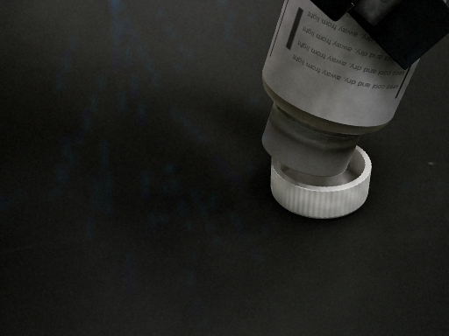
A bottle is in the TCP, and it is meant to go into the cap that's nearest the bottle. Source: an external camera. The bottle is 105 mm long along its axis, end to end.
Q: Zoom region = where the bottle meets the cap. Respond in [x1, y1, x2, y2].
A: [200, 0, 440, 240]
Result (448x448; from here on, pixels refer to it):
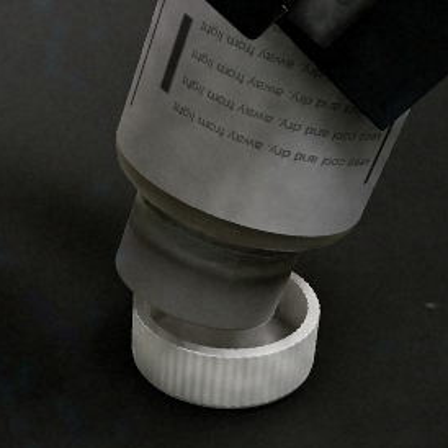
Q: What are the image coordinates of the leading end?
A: [195, 281]
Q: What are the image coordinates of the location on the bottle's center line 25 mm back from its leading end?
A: [235, 176]
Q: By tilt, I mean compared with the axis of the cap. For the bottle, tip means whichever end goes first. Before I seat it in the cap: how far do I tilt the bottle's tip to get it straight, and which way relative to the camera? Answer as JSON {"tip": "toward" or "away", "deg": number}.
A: {"tip": "away", "deg": 5}
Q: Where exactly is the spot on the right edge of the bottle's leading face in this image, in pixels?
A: [275, 305]
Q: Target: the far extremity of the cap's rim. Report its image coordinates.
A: [228, 257]
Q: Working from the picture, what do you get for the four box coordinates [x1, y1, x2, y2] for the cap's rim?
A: [144, 257, 308, 349]
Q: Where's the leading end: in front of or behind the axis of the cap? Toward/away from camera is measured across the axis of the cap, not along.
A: in front
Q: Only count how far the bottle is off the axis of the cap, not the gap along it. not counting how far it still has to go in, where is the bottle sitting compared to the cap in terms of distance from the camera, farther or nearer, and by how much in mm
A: nearer, 4.7 mm
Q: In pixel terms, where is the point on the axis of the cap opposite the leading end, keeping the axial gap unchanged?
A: [228, 271]
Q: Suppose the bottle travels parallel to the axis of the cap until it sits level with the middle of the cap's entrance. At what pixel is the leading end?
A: [193, 311]
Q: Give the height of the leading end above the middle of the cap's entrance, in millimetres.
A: 7.6 mm
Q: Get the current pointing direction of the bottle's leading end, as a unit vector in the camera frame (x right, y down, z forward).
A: [-0.25, 0.81, 0.53]
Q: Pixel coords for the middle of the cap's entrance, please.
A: [225, 300]
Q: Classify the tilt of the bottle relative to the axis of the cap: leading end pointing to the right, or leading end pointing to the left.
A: left
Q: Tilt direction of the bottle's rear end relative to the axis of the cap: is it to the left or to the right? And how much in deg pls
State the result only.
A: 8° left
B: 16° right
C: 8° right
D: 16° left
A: B
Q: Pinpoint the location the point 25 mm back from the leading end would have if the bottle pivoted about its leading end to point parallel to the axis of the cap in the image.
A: [201, 174]
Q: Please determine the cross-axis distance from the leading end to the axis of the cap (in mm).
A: 8.1 mm
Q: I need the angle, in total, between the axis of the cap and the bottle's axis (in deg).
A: 16°
